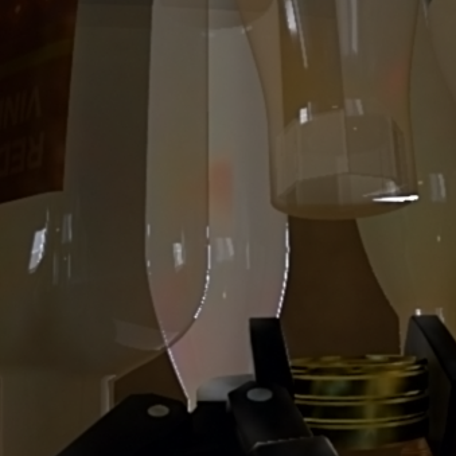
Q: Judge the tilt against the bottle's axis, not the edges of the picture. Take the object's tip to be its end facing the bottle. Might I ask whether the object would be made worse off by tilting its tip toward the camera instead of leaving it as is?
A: Yes
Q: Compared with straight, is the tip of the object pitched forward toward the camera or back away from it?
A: The tip is pitched forward toward the camera.
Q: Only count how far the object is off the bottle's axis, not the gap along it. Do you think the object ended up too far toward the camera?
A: No
